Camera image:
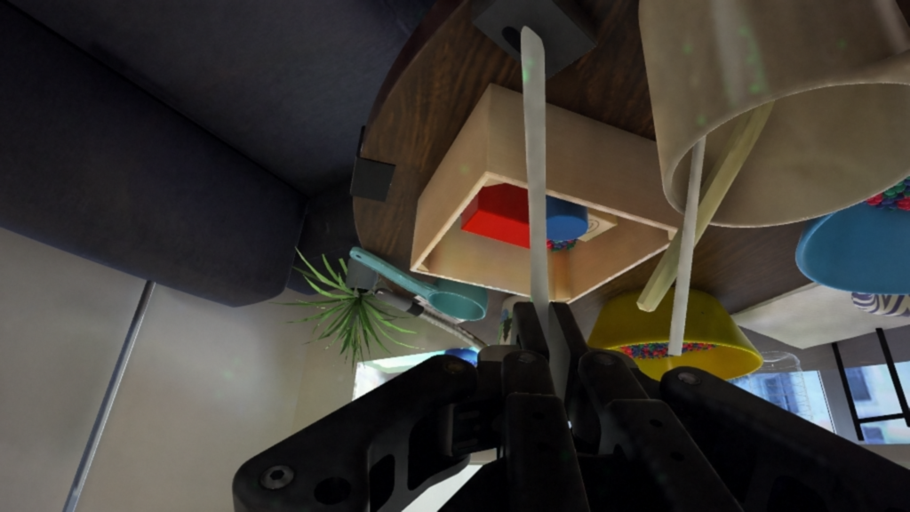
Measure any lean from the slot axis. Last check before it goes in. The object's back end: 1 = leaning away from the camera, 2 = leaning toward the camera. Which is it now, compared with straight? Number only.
1
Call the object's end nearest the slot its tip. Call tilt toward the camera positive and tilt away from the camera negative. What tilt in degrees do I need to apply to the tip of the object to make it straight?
-4°
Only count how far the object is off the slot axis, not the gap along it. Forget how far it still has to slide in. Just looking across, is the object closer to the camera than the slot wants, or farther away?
closer
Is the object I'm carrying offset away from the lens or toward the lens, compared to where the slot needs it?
It's offset toward the lens.
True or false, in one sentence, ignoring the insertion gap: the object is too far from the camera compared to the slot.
False, it is not too far from the camera.
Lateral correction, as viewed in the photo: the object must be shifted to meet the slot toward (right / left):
Left
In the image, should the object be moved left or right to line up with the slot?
Left
